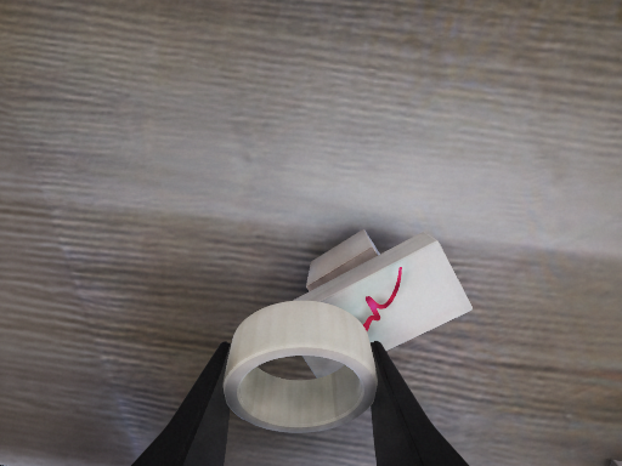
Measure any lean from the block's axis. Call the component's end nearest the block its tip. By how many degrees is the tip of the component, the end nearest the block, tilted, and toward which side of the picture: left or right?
3° to the left
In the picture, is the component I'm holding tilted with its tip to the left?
Yes
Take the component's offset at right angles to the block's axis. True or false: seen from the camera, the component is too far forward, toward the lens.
False
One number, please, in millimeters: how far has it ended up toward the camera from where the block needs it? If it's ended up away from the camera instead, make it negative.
-2.8 mm
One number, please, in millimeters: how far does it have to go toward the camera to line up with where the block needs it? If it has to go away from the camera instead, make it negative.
+2.8 mm
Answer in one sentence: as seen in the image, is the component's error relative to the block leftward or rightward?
Its error is leftward.
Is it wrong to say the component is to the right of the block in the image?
Yes
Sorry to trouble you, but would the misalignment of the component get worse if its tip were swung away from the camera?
No
